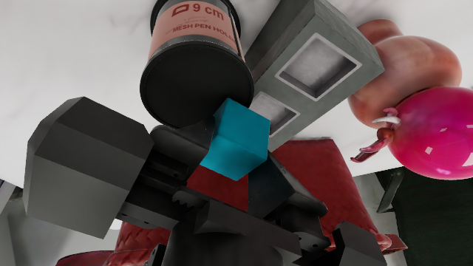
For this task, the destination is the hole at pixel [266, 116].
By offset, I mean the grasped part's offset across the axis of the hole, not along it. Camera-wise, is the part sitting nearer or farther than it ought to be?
nearer
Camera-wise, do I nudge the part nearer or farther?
farther
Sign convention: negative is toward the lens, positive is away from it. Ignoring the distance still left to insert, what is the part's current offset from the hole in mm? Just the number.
-22.5
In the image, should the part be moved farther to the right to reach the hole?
Yes
